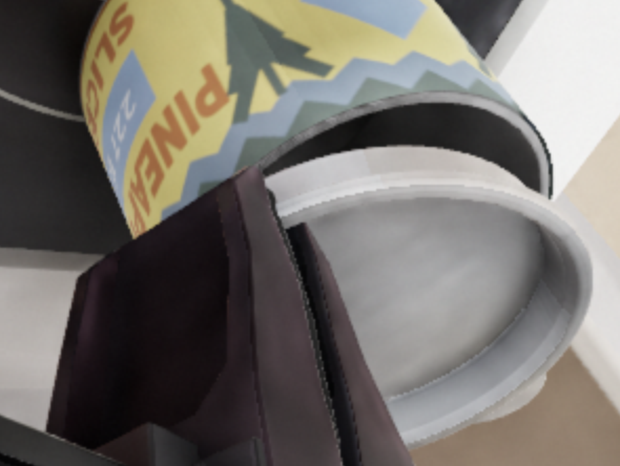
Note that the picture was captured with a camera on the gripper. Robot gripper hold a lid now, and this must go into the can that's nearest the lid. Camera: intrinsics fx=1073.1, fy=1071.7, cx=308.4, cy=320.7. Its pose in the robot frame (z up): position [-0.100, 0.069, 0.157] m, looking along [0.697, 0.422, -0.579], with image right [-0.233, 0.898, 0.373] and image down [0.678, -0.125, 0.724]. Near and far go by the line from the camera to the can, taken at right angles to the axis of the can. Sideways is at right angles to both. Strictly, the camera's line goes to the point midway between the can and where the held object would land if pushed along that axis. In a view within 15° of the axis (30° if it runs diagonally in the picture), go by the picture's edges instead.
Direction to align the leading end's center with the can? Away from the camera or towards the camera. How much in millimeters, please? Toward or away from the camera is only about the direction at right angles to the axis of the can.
7.1 mm away
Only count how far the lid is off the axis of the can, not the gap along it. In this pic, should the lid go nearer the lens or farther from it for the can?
Farther
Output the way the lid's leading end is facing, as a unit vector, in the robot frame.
[-0.08, 0.15, -0.98]
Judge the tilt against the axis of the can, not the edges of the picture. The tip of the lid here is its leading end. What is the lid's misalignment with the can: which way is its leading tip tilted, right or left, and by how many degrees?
Right, 10 degrees
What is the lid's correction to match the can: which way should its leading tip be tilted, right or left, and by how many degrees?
Left, 10 degrees
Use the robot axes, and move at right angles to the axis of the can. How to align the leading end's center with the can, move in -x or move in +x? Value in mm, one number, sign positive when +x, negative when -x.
+3.1
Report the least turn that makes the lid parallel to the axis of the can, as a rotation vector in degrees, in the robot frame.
[-9, -5, 0]
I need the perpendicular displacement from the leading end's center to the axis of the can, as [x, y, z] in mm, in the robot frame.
[3.1, 8.0, 0.0]
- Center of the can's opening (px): (368, 261)
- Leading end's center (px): (350, 294)
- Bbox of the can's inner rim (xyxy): [184, 103, 541, 387]
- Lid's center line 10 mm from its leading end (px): (367, 351)
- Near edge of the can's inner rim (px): (303, 142)
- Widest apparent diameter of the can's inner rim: 390 px
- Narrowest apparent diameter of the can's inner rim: 235 px
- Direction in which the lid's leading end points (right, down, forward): [-0.21, -0.79, 0.58]
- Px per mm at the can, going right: 6.6
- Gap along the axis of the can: 8.8 mm
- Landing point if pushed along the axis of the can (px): (326, 252)
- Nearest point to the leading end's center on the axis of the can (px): (392, 302)
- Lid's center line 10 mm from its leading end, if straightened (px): (379, 346)
